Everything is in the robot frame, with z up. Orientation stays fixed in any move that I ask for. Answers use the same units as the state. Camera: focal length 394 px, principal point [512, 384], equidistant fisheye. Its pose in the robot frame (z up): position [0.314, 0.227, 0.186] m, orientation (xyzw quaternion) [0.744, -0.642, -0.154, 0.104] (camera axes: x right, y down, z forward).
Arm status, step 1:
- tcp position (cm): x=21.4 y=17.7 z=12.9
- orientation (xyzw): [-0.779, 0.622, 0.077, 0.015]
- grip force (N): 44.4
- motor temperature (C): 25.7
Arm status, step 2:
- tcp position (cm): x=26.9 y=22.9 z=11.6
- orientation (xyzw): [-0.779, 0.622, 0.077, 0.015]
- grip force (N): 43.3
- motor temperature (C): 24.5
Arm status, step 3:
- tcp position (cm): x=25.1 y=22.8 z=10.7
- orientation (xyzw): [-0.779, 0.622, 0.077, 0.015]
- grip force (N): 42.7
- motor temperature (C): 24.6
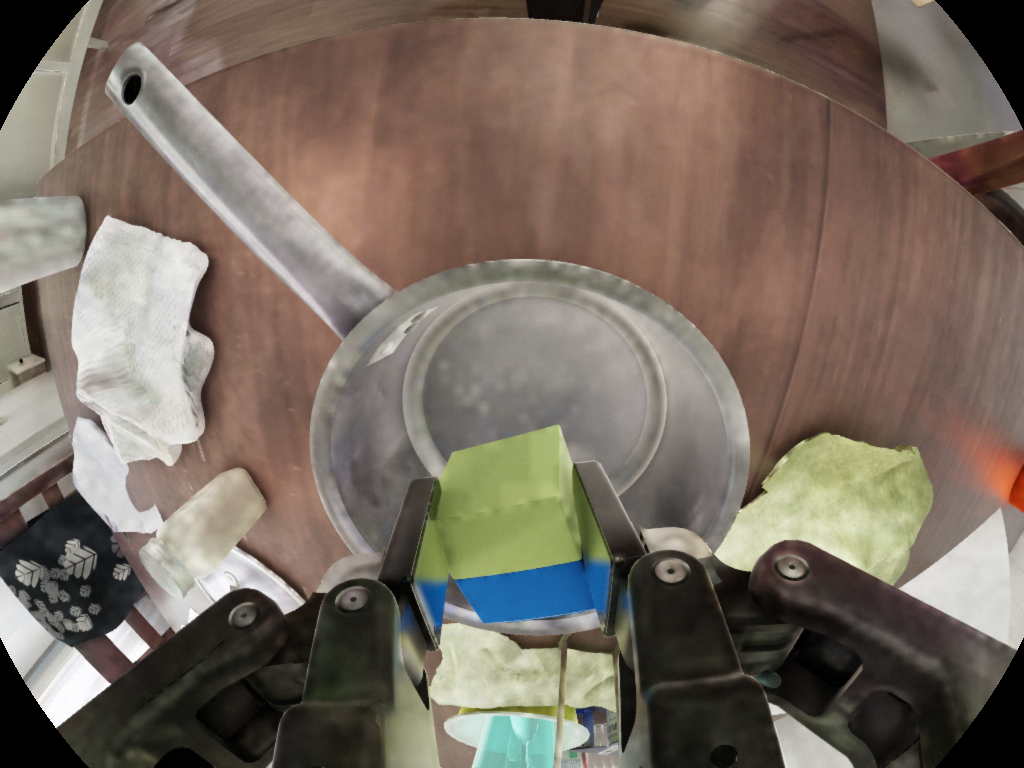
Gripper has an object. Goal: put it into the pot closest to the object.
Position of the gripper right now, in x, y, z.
x=25.1 y=22.8 z=10.7
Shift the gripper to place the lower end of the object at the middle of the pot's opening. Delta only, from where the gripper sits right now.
x=-1.1 y=0.0 z=-0.7
